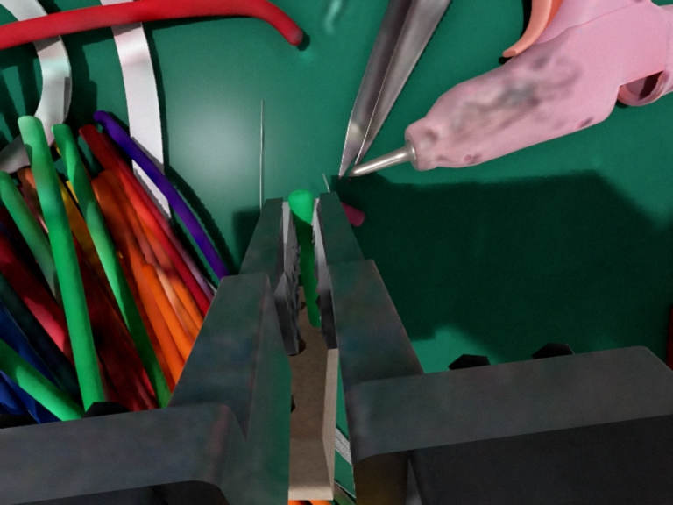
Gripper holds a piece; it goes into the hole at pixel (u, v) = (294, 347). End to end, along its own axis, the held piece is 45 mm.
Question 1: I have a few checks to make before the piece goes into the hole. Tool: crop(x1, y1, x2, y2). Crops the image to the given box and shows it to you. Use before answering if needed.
crop(230, 220, 410, 400)
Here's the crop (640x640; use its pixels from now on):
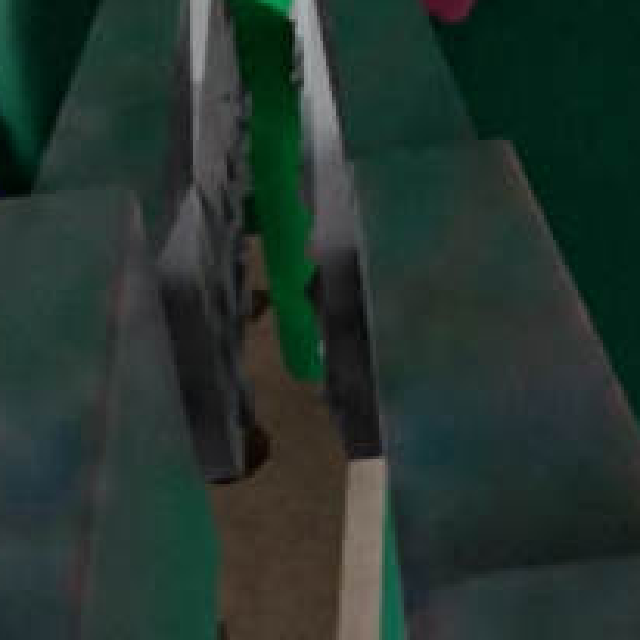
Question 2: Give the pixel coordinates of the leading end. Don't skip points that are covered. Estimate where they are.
x=320, y=364
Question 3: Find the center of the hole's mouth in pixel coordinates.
x=231, y=452
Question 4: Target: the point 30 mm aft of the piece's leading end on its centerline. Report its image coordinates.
x=276, y=82
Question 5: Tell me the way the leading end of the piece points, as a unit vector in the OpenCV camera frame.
[0.08, 0.83, 0.55]
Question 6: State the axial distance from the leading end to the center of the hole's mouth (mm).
4.6 mm
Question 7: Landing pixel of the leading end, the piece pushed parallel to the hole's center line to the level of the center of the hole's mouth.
x=325, y=401
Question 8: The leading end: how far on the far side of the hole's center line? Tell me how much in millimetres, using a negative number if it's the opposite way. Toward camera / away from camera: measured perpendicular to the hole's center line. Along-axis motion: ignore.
3.8
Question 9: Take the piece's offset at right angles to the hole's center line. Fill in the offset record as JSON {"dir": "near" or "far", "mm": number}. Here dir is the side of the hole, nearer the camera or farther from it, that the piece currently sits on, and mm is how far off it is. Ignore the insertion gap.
{"dir": "far", "mm": 3.8}
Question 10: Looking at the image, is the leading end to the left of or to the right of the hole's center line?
right
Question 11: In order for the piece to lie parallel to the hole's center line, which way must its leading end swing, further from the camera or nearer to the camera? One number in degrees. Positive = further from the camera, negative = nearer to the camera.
-1
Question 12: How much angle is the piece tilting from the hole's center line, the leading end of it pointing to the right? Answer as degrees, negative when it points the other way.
1
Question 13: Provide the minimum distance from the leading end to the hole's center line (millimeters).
9.8 mm
